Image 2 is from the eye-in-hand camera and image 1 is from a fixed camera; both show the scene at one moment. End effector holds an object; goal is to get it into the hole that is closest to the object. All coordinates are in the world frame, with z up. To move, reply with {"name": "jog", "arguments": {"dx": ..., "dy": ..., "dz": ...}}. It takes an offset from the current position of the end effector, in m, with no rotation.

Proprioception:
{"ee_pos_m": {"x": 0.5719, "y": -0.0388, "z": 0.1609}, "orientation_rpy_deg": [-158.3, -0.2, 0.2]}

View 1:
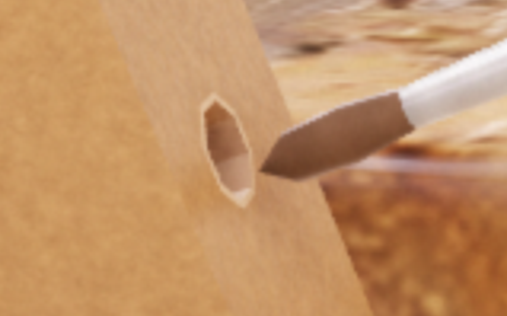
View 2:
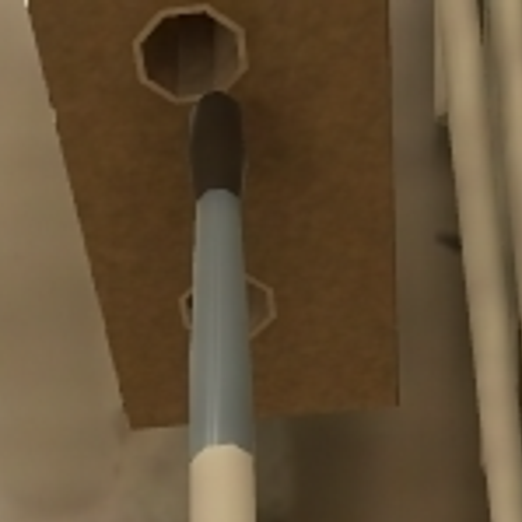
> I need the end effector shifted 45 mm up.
{"name": "jog", "arguments": {"dx": 0.0000, "dy": 0.0000, "dz": 0.0450}}
